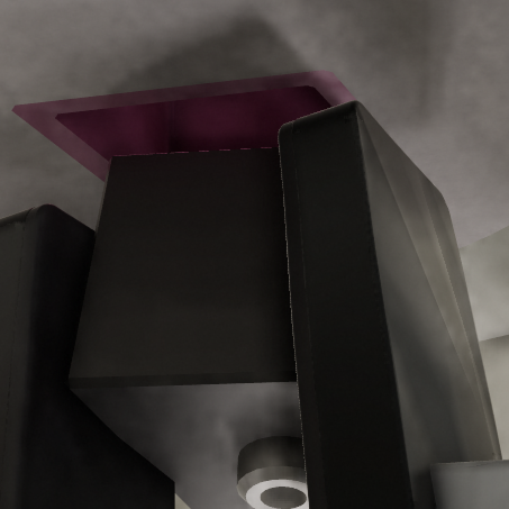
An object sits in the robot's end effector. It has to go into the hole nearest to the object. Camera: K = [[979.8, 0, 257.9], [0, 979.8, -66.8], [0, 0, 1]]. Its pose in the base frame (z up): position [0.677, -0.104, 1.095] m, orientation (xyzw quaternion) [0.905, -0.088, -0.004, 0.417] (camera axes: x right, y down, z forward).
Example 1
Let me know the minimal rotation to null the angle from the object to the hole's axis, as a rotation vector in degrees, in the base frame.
[14, 3, 0]
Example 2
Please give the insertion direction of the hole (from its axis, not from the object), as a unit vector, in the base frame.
[0.00, 0.00, -1.00]
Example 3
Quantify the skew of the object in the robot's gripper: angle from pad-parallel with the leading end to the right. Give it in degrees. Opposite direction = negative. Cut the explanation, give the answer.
-1
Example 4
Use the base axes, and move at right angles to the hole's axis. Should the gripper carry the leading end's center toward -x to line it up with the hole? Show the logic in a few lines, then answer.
Move to the right ≈ -4.3 mm, along [0.99, -0.13, 0.00]
Move further from the camera ≈ -1.7 mm, along [-0.13, -0.99, 0.00]
x: -4.3 × 0.99 + -1.7 × -0.13 = -4.0 mm
Answer: Yes
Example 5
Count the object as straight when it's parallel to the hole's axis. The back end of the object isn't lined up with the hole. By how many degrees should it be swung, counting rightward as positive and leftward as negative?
+5°
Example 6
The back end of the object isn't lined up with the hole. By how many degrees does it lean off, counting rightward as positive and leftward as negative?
-5°
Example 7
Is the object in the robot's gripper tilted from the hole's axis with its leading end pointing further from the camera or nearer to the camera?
Further
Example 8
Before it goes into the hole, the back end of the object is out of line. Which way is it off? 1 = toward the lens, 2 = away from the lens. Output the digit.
1
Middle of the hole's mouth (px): (238, 150)
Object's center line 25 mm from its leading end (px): (280, 450)
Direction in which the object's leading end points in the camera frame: [0.03, -0.58, 0.81]
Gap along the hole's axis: 7.1 mm
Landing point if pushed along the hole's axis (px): (278, 154)
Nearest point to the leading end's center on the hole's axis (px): (242, 210)
